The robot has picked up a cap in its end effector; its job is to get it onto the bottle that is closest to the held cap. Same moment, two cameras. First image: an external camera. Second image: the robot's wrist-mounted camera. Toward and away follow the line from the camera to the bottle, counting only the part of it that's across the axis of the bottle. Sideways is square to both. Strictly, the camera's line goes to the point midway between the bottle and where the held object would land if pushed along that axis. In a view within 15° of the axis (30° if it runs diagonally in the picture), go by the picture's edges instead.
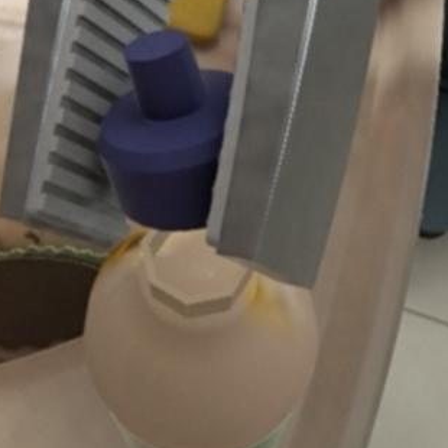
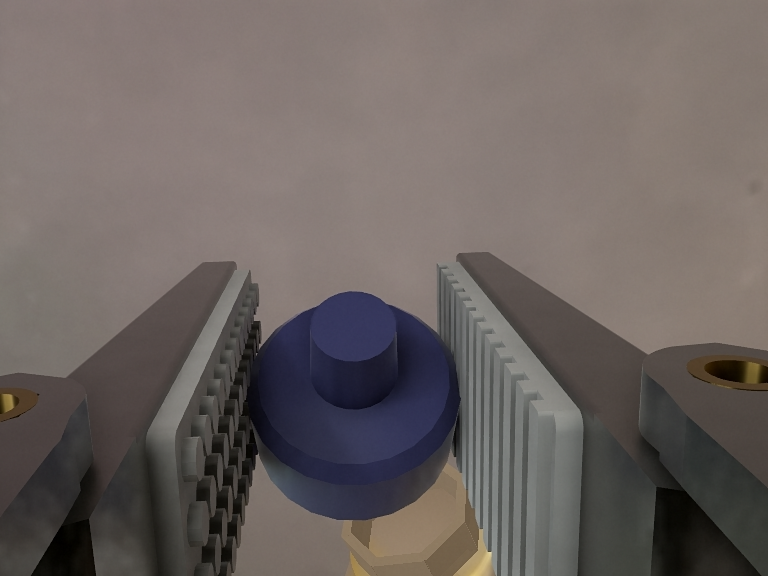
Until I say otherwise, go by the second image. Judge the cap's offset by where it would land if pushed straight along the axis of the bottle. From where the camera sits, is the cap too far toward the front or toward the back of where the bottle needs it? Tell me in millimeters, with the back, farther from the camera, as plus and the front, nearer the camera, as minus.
-2 mm
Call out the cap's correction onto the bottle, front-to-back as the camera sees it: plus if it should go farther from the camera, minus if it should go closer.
+2 mm
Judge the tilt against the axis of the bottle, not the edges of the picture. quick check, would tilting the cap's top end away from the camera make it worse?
no
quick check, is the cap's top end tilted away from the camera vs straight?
no
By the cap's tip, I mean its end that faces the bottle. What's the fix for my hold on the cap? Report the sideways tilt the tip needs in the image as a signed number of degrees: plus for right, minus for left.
13°
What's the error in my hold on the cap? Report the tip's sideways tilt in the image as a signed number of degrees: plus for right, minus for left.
-13°
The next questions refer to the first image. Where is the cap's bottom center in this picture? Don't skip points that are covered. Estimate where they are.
x=197, y=176
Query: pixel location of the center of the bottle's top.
x=196, y=250
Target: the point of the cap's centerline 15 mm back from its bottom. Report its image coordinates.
x=170, y=89
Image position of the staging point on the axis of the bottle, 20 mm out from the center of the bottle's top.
x=192, y=192
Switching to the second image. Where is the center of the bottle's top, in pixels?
x=404, y=506
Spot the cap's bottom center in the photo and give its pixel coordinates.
x=354, y=425
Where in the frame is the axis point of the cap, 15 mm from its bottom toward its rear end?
x=353, y=361
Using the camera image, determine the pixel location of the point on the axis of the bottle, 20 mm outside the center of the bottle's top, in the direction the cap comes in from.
x=354, y=413
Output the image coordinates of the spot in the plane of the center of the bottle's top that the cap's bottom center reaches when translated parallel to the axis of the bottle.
x=406, y=520
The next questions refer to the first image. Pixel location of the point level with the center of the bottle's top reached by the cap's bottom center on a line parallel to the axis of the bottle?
x=201, y=238
